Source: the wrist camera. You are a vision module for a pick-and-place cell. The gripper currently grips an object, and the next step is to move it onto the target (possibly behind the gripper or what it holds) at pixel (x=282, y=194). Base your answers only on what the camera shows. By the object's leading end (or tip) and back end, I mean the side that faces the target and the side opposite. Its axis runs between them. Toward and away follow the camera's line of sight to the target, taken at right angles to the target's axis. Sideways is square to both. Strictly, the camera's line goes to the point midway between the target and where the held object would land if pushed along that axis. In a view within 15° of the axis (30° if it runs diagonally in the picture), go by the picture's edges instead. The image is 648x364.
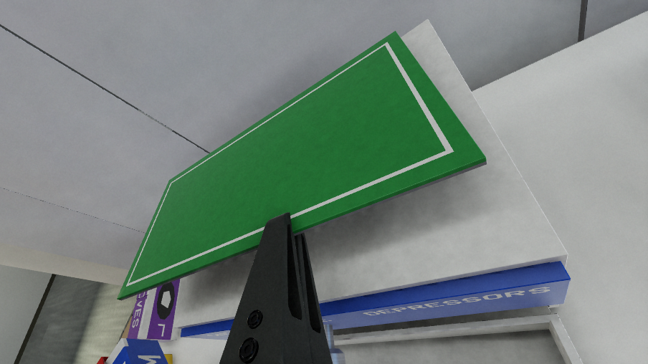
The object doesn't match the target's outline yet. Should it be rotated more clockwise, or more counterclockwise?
It should be rotated more clockwise.

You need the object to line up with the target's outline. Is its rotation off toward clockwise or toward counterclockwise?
It's off toward counterclockwise.

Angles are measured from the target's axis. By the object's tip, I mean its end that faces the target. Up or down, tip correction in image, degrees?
Up 10°

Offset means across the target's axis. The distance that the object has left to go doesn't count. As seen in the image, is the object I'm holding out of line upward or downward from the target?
downward
